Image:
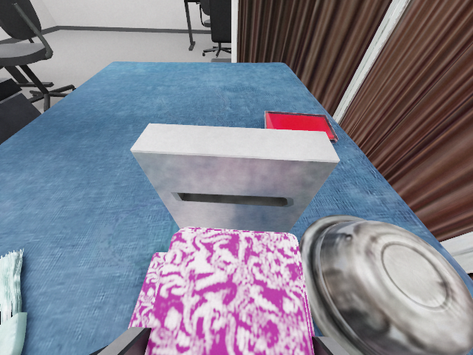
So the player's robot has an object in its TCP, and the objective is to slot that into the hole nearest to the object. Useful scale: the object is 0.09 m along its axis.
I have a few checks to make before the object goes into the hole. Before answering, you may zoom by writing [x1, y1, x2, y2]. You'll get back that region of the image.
[130, 130, 350, 350]
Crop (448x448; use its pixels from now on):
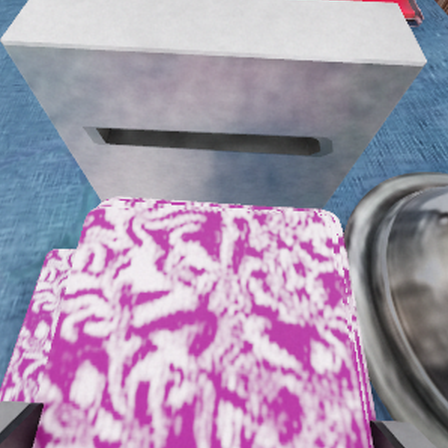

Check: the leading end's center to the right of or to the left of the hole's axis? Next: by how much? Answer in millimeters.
3 mm right

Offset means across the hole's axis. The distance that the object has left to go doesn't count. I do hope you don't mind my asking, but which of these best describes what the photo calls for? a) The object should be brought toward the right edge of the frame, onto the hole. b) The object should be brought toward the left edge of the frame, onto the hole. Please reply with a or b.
b

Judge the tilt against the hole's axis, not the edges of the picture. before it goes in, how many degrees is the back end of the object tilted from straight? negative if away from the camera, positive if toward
-2°

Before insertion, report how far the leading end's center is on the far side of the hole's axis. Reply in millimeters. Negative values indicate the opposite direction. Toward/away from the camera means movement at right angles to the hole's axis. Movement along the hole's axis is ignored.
0

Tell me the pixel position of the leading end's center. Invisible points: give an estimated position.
[218, 204]

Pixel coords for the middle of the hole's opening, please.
[209, 141]

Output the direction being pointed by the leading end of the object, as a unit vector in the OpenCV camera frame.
[0.05, -0.79, 0.61]

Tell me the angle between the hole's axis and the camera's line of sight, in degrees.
58

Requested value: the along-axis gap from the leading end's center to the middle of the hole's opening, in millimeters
18

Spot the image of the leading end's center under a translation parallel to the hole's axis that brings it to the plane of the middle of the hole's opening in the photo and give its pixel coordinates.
[221, 141]

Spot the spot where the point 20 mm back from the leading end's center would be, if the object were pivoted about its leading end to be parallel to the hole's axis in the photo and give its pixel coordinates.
[213, 297]
